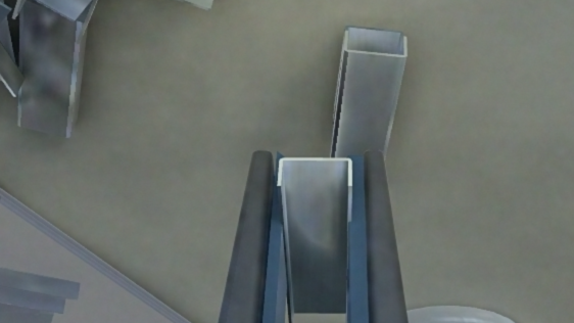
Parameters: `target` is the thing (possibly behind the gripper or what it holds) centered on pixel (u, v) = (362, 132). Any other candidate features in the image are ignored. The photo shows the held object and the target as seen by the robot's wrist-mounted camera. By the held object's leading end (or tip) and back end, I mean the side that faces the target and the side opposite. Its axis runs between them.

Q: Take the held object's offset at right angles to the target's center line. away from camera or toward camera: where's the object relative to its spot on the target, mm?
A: away from camera, 1.6 mm
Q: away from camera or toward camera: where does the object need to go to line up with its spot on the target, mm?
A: toward camera, 1.6 mm
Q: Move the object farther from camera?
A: No
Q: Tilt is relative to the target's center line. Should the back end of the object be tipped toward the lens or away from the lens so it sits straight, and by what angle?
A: Away from the lens, 4°
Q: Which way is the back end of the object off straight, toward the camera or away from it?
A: Toward the camera, by 4°.
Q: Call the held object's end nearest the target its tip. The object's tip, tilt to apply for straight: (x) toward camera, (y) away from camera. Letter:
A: x
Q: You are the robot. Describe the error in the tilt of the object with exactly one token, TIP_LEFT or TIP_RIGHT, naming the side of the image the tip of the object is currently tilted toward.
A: TIP_LEFT
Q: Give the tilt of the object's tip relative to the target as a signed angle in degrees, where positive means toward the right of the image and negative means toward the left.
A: -3°
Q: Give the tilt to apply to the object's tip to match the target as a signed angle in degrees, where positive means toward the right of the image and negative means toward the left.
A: +3°
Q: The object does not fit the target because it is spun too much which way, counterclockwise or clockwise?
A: counterclockwise
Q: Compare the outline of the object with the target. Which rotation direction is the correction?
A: Clockwise
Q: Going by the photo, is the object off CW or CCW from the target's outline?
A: It's off 5° CCW.
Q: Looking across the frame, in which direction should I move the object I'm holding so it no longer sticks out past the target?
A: To the right.
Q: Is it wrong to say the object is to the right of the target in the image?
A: Yes
